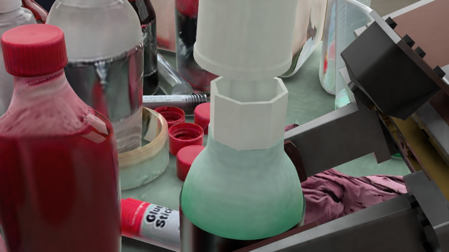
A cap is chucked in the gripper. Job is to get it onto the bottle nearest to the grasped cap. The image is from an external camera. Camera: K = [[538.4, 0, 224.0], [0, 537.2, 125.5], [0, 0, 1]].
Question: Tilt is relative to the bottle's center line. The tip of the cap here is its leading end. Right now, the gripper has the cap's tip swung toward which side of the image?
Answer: Left
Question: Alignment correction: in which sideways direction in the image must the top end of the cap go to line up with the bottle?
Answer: Left
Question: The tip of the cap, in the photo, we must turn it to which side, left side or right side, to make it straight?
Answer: right
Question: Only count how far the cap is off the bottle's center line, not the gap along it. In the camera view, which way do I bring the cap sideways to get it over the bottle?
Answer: To the right
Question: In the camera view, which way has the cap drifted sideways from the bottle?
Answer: To the left
